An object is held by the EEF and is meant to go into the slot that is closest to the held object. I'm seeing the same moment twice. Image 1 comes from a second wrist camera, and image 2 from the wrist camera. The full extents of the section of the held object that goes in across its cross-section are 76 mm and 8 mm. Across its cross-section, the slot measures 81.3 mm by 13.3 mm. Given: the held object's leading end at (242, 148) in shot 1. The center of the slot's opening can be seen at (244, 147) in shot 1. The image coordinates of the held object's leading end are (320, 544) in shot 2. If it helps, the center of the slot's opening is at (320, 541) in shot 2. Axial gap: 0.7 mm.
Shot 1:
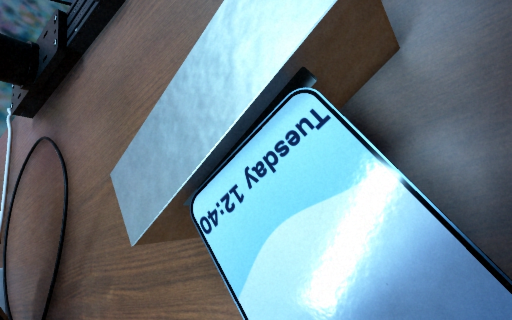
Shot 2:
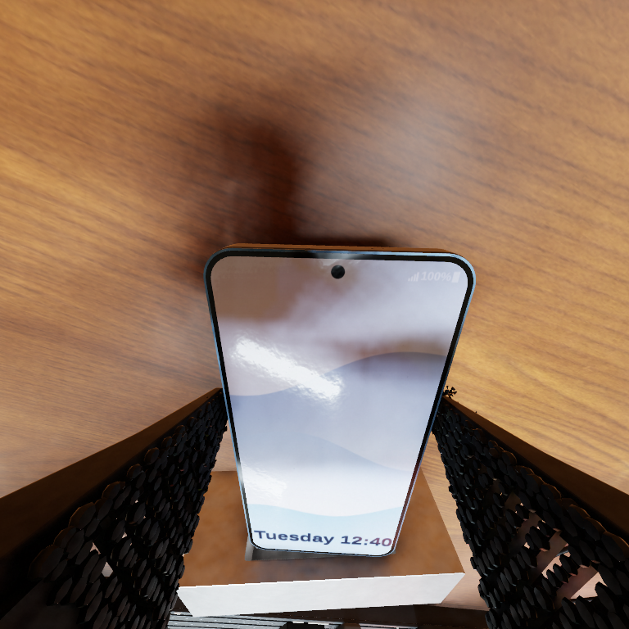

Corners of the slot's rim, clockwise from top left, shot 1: (302, 65), (318, 78), (203, 205), (182, 205)
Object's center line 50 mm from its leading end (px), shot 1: (316, 250)
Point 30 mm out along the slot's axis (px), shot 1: (281, 203)
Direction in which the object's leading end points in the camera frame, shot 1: [-0.53, -0.73, 0.43]
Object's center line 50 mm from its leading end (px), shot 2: (324, 488)
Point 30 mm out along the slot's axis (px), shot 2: (322, 514)
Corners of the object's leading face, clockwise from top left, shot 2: (262, 531), (380, 538), (383, 557), (258, 549)
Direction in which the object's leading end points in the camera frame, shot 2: [-0.02, 0.91, 0.41]
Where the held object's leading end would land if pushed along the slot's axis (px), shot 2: (320, 544)
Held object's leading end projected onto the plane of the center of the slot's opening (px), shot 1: (242, 146)
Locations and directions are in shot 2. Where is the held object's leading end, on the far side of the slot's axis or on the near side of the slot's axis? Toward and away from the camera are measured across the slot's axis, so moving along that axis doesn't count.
Near side
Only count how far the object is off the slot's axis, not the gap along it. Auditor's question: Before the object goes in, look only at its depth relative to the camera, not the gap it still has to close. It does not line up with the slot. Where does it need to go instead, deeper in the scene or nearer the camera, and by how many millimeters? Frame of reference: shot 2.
Deeper in the scene, 1.6 mm
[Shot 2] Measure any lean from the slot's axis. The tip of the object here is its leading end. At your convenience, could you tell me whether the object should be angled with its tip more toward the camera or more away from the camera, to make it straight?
Away
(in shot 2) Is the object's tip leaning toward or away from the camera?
It's leaning toward the camera.
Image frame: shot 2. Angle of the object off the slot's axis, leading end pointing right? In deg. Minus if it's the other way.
1
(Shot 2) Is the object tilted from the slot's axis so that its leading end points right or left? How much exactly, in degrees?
Right, 1 degree
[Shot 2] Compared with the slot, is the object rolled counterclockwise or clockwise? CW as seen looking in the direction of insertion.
Clockwise
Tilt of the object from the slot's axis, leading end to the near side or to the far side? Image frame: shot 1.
Near side
